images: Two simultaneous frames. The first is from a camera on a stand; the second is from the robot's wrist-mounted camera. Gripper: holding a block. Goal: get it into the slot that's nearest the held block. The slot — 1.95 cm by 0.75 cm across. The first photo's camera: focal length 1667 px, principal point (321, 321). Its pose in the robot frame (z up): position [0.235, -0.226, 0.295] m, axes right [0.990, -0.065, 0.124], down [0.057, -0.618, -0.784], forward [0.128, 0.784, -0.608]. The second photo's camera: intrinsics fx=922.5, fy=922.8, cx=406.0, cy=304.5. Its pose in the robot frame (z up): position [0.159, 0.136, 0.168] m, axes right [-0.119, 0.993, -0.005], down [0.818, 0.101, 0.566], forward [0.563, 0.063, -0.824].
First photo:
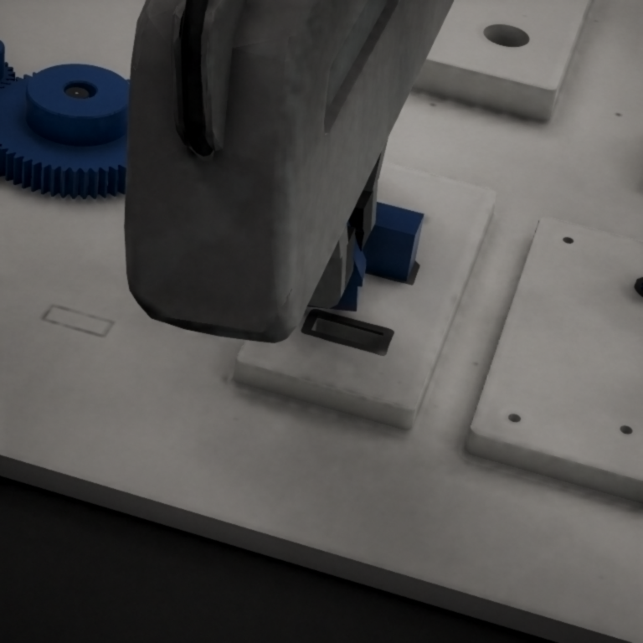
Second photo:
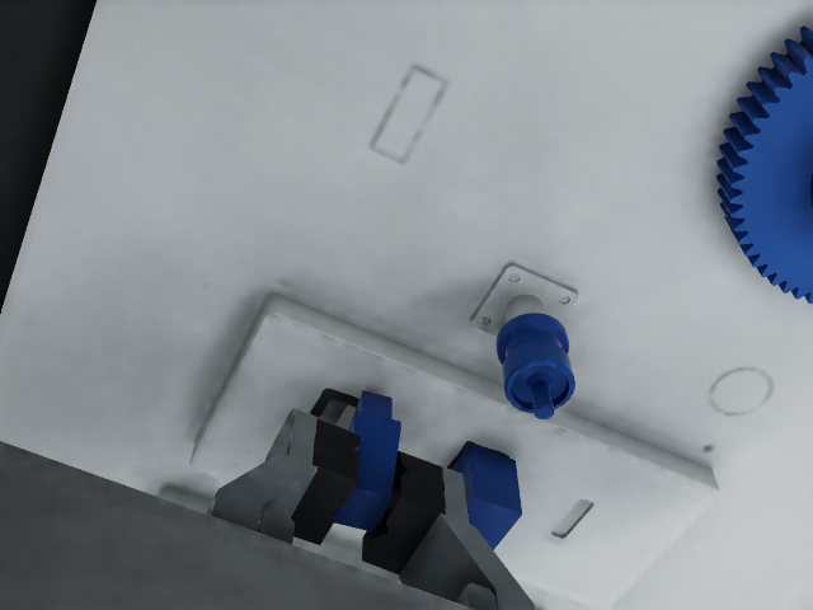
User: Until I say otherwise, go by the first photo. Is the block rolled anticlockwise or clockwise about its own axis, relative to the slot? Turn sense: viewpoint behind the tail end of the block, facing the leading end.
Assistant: Anticlockwise
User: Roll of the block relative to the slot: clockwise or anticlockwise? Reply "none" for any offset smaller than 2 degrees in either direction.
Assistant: Anticlockwise
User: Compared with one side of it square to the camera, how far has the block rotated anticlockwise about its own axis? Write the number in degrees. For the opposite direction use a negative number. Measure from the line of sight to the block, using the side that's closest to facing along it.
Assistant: -6
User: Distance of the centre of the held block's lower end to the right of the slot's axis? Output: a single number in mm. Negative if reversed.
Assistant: -8
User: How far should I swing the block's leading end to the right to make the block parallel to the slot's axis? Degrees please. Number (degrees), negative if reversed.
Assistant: -6
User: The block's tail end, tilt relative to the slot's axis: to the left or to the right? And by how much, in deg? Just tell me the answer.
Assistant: 6 degrees left
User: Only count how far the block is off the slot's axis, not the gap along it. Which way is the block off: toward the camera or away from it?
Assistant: Away from the camera, 7 mm.
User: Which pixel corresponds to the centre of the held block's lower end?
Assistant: (324, 301)
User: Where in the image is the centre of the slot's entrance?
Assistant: (347, 331)
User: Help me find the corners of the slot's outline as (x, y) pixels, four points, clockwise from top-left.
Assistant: (317, 314), (384, 333), (377, 348), (310, 329)
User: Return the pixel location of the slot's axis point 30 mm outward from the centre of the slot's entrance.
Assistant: (362, 243)
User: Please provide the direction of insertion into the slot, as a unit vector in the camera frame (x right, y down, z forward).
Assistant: [-0.12, 0.78, 0.61]
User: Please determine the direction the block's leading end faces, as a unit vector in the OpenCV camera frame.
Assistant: [-0.03, 0.79, 0.61]
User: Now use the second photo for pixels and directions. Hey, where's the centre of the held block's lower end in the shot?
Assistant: (365, 427)
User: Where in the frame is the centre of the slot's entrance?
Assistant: (328, 433)
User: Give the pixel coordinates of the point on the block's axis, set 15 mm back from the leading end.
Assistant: (363, 471)
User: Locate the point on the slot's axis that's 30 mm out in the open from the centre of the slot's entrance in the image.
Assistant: (317, 535)
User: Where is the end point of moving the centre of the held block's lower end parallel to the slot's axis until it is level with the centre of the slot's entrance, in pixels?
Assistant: (365, 415)
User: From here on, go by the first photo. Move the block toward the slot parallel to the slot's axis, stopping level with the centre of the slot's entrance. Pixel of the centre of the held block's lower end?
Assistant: (322, 312)
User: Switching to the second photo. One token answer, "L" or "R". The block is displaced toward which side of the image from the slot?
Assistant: R
